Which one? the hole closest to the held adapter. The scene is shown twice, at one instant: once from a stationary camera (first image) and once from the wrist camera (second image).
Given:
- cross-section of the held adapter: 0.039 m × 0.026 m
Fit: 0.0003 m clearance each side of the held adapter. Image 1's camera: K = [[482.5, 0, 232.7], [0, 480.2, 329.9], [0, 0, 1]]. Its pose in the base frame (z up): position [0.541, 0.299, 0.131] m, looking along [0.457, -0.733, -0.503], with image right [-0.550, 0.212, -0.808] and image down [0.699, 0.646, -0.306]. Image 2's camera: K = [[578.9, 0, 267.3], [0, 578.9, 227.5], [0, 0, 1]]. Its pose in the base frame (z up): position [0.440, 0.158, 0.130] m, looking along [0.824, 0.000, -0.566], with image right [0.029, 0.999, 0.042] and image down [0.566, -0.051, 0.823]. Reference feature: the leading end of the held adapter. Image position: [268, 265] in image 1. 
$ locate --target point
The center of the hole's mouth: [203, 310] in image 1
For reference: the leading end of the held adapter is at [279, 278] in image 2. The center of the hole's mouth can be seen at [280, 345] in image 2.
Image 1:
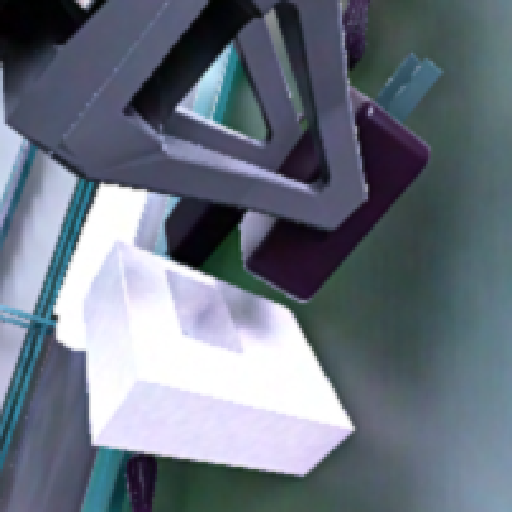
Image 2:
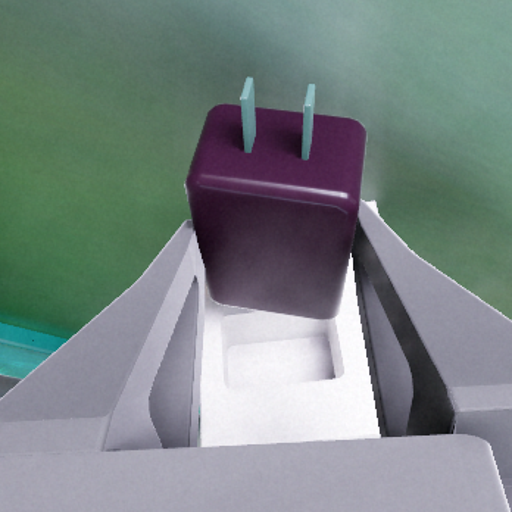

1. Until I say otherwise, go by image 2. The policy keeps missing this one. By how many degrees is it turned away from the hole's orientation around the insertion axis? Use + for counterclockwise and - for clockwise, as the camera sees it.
-16°
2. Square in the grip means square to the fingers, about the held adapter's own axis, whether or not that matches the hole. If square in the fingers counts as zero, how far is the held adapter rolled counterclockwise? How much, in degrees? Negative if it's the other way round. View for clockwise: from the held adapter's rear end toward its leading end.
-12
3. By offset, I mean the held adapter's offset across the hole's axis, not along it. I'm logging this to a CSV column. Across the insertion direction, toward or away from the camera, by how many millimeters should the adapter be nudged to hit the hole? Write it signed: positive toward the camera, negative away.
10.5
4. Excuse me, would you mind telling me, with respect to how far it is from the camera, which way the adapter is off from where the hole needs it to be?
Too far from the camera
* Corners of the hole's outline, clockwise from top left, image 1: [163, 267], [219, 289], [246, 355], [182, 336]
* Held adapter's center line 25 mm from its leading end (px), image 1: [312, 208]
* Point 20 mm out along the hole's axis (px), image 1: [233, 269]
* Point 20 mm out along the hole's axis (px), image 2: [280, 320]
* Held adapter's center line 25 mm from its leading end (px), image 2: [278, 233]
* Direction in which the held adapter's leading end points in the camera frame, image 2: [0.02, 0.56, 0.83]
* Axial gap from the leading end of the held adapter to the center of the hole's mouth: 0.0274 m
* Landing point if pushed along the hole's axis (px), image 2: [280, 317]
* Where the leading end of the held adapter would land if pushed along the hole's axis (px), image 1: [226, 319]
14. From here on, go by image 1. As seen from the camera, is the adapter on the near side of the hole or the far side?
far
